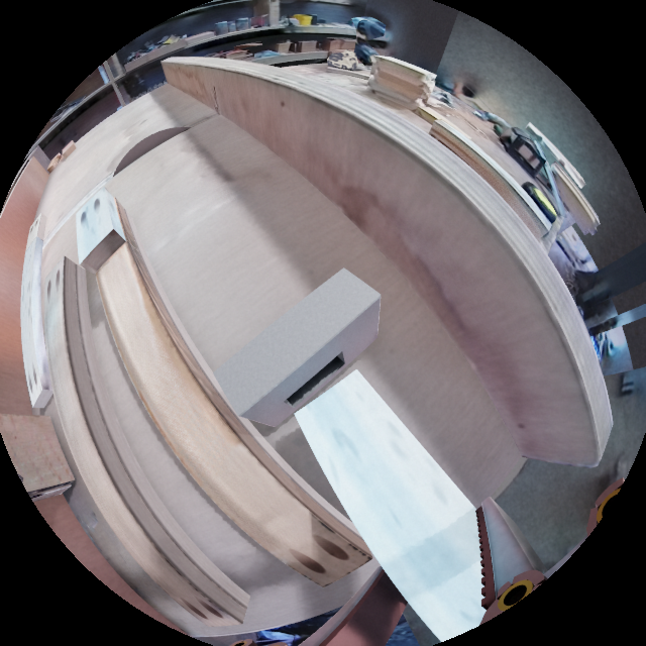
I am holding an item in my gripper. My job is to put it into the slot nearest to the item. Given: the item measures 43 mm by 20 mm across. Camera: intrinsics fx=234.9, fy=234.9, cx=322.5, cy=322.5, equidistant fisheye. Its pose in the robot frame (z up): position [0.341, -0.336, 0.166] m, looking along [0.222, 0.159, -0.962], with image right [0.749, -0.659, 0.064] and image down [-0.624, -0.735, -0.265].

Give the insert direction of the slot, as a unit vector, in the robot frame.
[0.00, 0.94, -0.34]
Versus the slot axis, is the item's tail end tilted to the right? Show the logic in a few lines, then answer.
Leading end at (331, 399)
50 mm back along its center line: (379, 469)
If it were straight, that would be at (392, 461)
The difference has a component of 13.7 px to the left
At about 1.98 px/mm, that's 13.7 / 1.98 = 6.9 mm
Its tail end leans asin(6.9 / 50) = 8° that way, so its leading end points to the right
So: no
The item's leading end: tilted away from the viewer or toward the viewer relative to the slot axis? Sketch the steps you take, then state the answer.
If it were straight, the item would be seen about 77° from end-on
It's seen about 57° from end-on
Its tail end leans 77 - 57 = 20° toward the viewer, so its leading end points away from the viewer
So: away
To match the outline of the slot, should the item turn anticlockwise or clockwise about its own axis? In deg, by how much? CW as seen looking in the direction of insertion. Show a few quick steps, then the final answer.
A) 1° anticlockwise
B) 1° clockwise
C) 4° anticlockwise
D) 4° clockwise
Across its leading end, its midline runs from (302, 419) to (361, 377)
Matched to the slot, that would run from (300, 418) to (362, 378)
So it's rolled about 4° anticlockwise
So: D
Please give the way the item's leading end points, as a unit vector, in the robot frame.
[0.15, 0.76, -0.63]
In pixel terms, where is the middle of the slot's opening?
(316, 381)
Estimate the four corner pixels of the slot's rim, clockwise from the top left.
(283, 401), (342, 351), (345, 363), (293, 408)
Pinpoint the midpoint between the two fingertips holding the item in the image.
(444, 553)
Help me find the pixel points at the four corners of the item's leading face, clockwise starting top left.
(293, 413), (356, 368), (366, 384), (309, 425)
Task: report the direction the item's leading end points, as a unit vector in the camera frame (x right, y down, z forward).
[-0.43, -0.49, 0.76]
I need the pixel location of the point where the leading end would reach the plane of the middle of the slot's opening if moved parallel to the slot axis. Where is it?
(316, 382)
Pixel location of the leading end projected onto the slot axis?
(332, 398)
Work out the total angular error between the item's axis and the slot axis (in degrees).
22°
